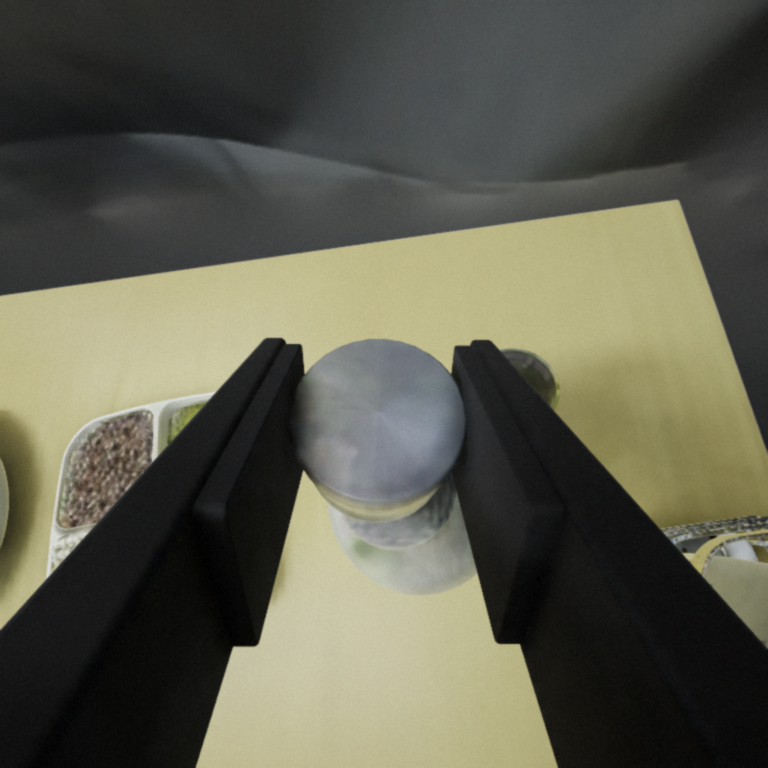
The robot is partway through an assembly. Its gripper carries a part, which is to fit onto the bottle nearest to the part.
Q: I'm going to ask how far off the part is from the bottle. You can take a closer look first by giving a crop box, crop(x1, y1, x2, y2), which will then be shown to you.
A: crop(230, 330, 500, 600)
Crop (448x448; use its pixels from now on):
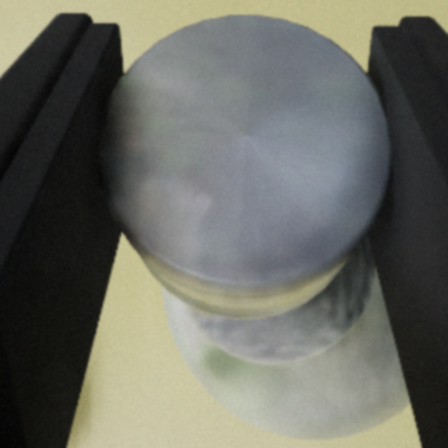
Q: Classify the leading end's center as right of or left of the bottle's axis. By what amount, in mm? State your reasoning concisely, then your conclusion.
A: Leading end at [244, 200], bottle at [271, 253]
Gap along the axis ≈ 5.9 mm
Pushed straight on, it lands at [252, 207]
Its miss has a component of 19.2 px left
Scale that way ≈ 7.39 px/mm
Offset = 19.2 / 7.39 = 2.6 mm
=> 2.6 mm left
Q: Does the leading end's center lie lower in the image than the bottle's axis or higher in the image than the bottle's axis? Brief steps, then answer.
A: Leading end at [244, 200], bottle at [271, 253]
Gap along the axis ≈ 5.9 mm
Pushed straight on, it lands at [252, 207]
Its miss has a component of 47.1 px up in the image
Scale that way ≈ 7.61 px/mm
Offset = 47.1 / 7.61 = 6.2 mm
=> Higher
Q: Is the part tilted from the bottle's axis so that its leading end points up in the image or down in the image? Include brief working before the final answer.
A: Leading end at [244, 200]
20 mm back along its center line: [246, 144]
If it were straight, that would be at [209, 169]
The difference has a component of 24.9 px up in the image
At about 9.99 px/mm, that's 24.9 / 9.99 = 2.5 mm
Its back end leans asin(2.5 / 20) = 7° that way, so its leading end points down in the image
=> Down
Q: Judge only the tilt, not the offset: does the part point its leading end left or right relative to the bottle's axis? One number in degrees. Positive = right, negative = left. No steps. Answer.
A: -10
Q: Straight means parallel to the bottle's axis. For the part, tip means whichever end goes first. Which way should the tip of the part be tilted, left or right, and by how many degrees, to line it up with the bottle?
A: Right, 10 degrees
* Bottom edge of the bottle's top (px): [272, 365]
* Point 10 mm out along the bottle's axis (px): [260, 247]
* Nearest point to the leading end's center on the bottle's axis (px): [265, 250]
